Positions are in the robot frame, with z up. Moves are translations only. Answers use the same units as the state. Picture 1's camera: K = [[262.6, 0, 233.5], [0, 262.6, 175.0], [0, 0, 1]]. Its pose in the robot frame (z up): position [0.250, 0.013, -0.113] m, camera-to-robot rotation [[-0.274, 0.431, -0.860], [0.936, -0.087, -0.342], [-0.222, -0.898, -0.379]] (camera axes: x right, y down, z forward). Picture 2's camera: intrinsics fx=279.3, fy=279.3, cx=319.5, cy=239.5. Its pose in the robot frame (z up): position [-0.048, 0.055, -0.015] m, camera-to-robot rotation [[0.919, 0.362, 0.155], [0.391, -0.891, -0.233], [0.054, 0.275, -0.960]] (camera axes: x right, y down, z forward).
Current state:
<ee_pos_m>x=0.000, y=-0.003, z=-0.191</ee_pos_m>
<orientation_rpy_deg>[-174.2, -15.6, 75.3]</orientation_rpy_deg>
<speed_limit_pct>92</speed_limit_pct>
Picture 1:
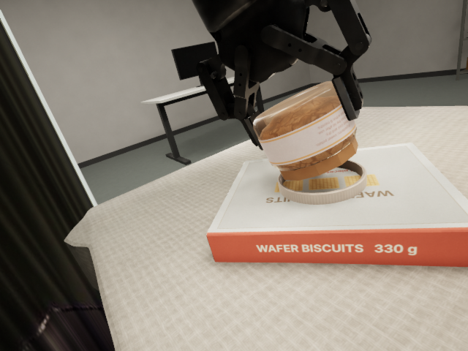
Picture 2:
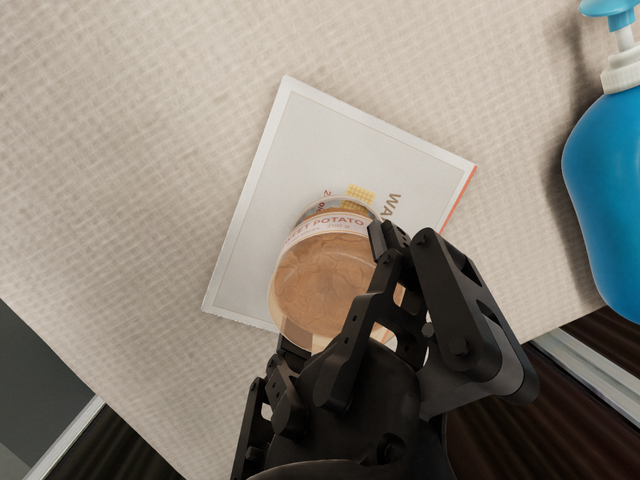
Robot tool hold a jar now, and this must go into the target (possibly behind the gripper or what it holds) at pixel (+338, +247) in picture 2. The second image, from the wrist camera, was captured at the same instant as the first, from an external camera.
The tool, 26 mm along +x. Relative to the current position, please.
x=0.026, y=0.000, z=0.000

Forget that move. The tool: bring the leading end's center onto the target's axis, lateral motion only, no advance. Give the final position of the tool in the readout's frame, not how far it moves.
x=0.001, y=-0.003, z=-0.191
